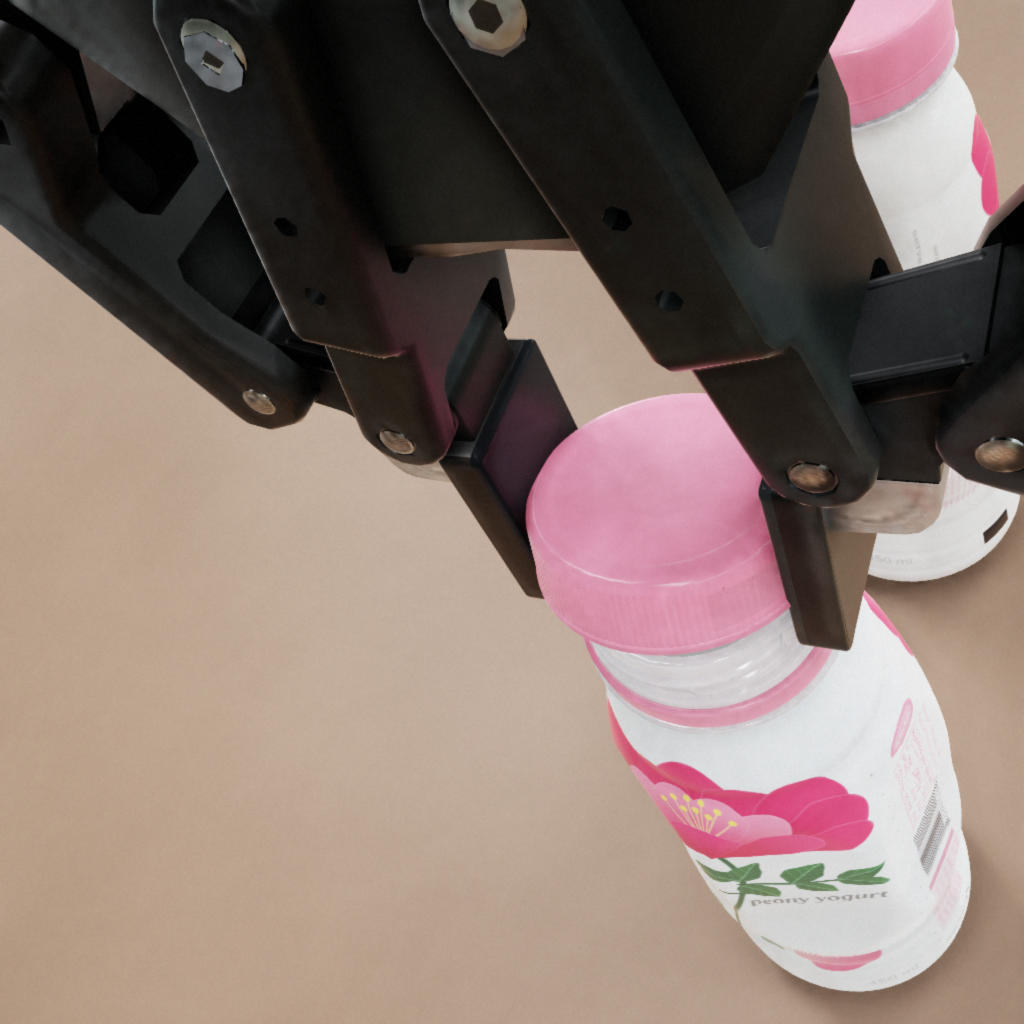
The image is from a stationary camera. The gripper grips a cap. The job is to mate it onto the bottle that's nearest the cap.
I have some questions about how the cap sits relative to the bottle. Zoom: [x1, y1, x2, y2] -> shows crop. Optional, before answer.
[440, 360, 850, 770]
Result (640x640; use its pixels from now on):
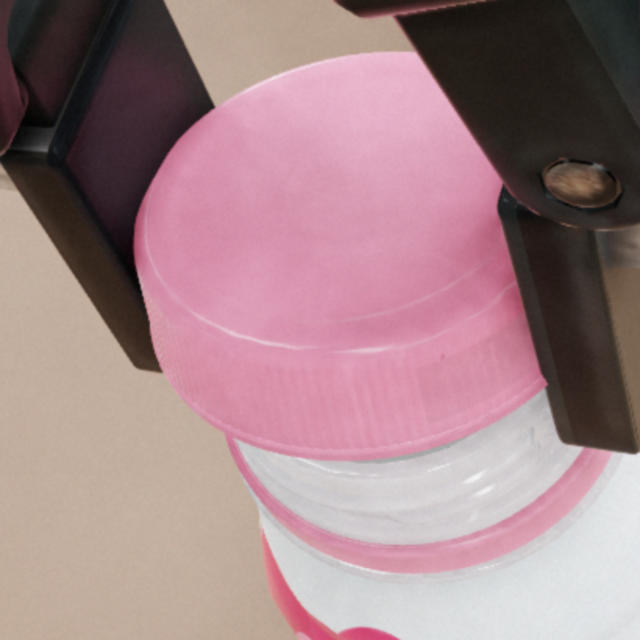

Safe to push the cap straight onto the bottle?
No. Swing the cap's upper end 9° to the left and 12° toward the viewer, pivoting on its lower end. Then slide it straight on.
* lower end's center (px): (369, 282)
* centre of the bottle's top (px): (385, 310)
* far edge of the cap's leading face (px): (296, 154)
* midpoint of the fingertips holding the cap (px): (407, 325)
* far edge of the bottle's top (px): (316, 177)
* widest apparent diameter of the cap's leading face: 458 px
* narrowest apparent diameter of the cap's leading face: 321 px
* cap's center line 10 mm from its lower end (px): (349, 203)
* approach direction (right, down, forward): [0.37, 0.50, 0.78]
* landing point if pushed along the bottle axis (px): (384, 310)
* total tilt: 15°
